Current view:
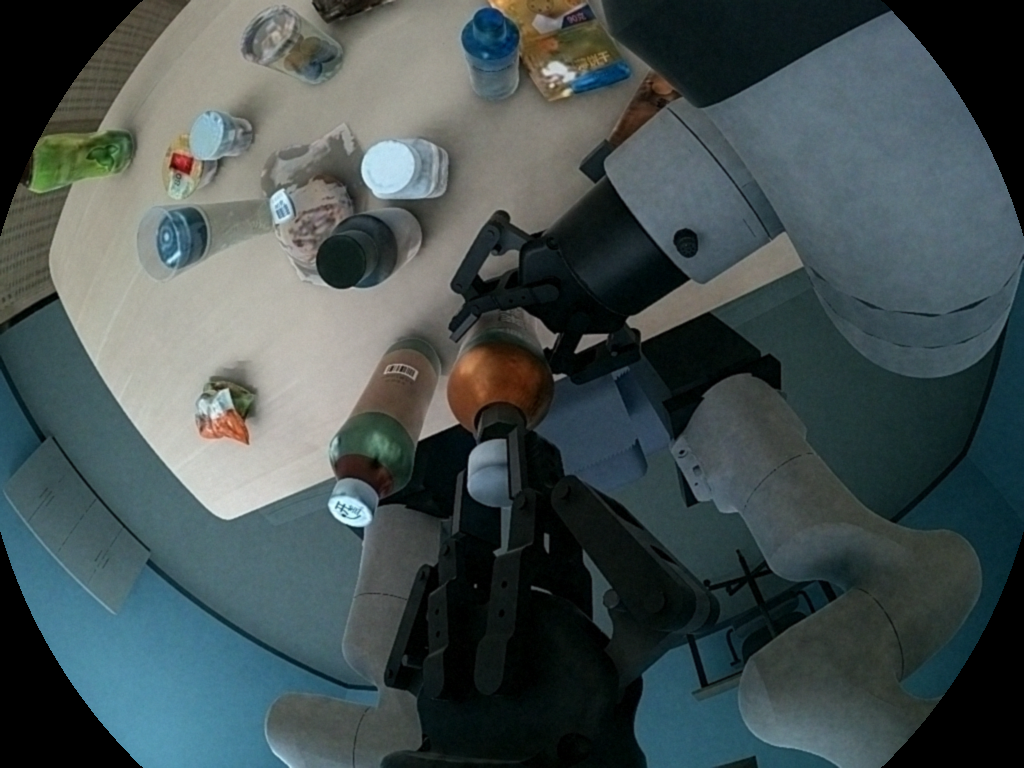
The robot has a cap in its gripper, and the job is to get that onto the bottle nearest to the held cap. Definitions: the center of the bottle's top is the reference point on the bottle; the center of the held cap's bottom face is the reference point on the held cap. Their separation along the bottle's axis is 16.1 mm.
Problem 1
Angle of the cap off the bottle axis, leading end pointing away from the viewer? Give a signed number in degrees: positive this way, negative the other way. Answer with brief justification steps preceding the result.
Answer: If it were straight, the cap would be seen about 42° from end-on
It's seen about 48° from end-on
Its back end leans 48 - 42 = 6° away from the viewer, so its leading end points toward the viewer
So: -6

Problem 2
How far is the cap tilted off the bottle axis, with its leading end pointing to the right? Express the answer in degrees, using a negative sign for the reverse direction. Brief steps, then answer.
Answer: Leading end at x=500, y=460
10 mm back along its center line: x=501, y=476
If it were straight, that would be at x=500, y=475
The difference has a component of 0.6 px to the right
At about 2.25 px/mm, that's 0.6 / 2.25 = 0.3 mm
Its back end leans asin(0.3 / 10) = 2° that way, so its leading end points to the left
So: -2
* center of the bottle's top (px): x=500, y=439
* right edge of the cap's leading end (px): x=532, y=459
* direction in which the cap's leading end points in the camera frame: [-0.05, -0.59, 0.81]
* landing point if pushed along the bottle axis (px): x=500, y=438
